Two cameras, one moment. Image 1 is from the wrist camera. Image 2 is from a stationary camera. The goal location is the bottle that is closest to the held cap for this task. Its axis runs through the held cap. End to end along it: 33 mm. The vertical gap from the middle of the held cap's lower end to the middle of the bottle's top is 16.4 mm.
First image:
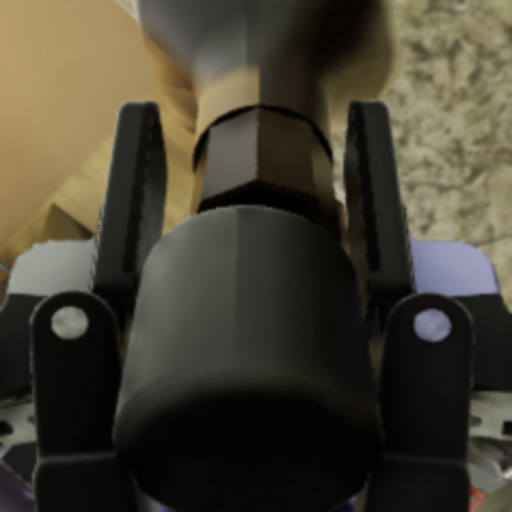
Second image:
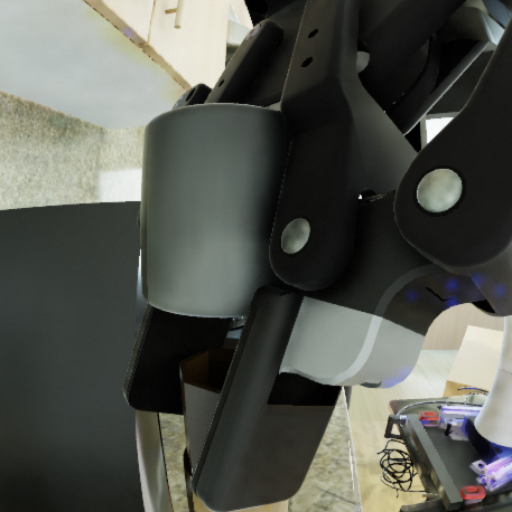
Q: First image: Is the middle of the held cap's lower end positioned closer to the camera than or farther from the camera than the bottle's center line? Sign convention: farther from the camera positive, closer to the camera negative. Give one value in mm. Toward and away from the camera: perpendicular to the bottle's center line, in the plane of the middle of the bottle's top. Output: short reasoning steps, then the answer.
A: The first image: leading end at [249, 286], bottle at [262, 243]
The second image: leading end at [222, 297], bottle at [235, 367]
Let g be the gap along the axis, d the offset away from the first image's camera, and s the offset to the right in the first image
s ≈ -1.8 mm
In the first image it looks 6.5 mm out along the axis: 0.59 g + 0.81 d + 0.01 s = 6.5
In the second image it looks 13.3 mm out along the axis: 0.9 g + 0.22 d + 0.37 s = 13.3
Solving: g = 16.5 mm, d = -4.0 mm
Answer: -4.0
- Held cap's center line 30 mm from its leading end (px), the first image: [248, 443]
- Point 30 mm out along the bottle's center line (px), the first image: [261, 370]
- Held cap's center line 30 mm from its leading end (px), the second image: [225, 142]
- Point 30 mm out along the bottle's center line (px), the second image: [236, 227]
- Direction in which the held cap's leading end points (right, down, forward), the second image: [-0.02, 0.99, 0.15]
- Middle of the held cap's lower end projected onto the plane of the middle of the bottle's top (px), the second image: [223, 374]
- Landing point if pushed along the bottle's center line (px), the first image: [251, 223]
